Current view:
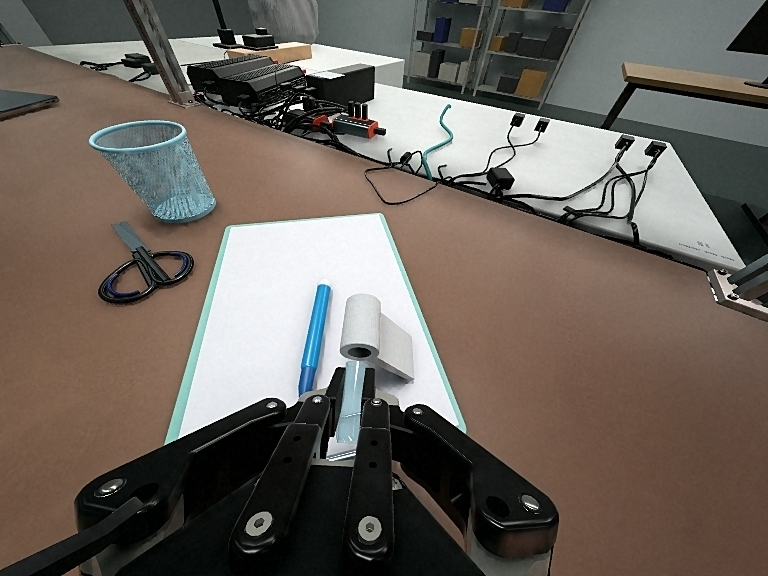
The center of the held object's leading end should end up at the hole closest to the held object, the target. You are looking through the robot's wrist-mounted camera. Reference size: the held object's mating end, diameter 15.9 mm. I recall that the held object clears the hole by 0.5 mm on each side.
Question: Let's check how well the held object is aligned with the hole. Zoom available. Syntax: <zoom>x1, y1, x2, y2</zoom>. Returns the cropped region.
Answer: <zoom>260, 320, 430, 490</zoom>
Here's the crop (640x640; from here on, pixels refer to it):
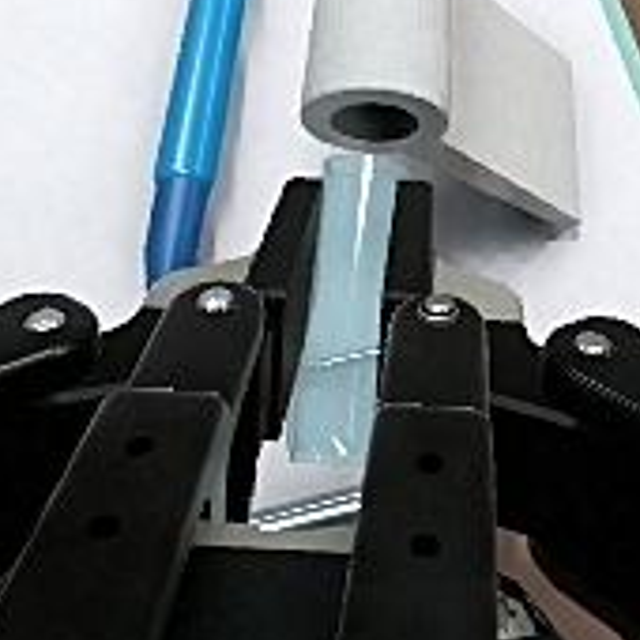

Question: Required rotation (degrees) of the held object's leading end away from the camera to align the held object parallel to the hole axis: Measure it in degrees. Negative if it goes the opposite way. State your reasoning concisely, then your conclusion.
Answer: If it were straight, the held object would be seen about 68° from end-on
It's seen about 75° from end-on
Its rear end leans 75 - 68 = 7° farther from the camera, so its leading end points closer to the camera
Answer: 7

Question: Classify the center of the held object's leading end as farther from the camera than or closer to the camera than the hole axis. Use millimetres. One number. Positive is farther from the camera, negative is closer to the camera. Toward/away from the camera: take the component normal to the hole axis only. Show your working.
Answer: Leading end at (367, 166), hole at (374, 123)
Gap along the axis ≈ 9.9 mm
Pushed straight in, it lands at (371, 115)
Its miss has a component of 7.7 px closer to the camera
Scale that way ≈ 2.33 px/mm
Offset = 7.7 / 2.33 = 3.3 mm
Answer: -3.3

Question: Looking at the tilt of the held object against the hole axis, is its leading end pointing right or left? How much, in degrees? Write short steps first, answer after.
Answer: Leading end at (367, 166)
30 mm back along its center line: (345, 354)
If it were straight, that would be at (351, 350)
The difference has a component of 5.4 px left
At about 6.29 px/mm, that's 5.4 / 6.29 = 0.9 mm
Its rear end leans asin(0.9 / 30) = 2° that way, so its leading end points right
Answer: right, 2°

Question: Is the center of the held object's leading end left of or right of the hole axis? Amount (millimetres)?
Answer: left, 0.7 mm
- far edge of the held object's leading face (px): (366, 177)
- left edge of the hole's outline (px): (329, 120)
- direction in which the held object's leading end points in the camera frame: [0.06, -0.84, 0.54]
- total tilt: 8°
